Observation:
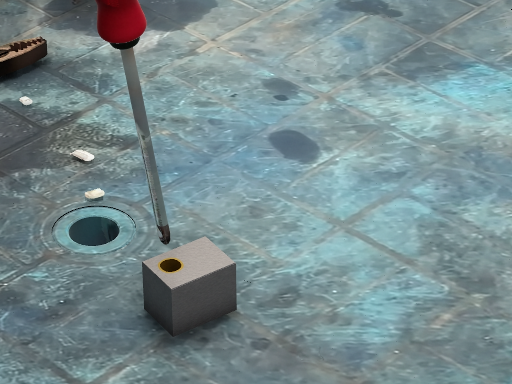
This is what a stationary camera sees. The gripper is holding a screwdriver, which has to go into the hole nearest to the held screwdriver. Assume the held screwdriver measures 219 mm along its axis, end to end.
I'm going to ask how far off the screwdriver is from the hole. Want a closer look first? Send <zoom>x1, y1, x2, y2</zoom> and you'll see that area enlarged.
<zoom>130, 180, 250, 300</zoom>
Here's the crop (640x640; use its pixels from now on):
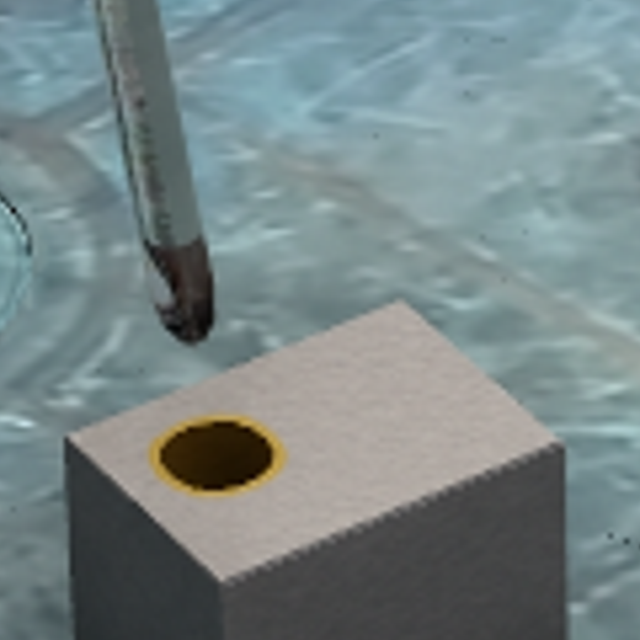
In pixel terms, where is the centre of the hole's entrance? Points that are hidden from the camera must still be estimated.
(217, 455)
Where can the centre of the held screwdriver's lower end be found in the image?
(193, 342)
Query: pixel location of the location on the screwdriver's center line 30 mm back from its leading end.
(141, 86)
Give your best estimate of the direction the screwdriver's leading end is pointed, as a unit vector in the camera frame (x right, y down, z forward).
[0.13, 0.77, 0.62]
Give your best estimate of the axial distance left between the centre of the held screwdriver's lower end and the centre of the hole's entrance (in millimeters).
15 mm
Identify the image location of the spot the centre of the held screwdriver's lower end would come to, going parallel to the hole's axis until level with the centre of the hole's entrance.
(198, 473)
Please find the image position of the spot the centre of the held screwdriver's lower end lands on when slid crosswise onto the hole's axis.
(212, 324)
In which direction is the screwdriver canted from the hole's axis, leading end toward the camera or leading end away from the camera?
away
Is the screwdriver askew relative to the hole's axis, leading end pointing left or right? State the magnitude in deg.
right, 7°
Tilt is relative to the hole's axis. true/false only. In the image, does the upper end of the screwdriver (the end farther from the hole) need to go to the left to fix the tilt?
false
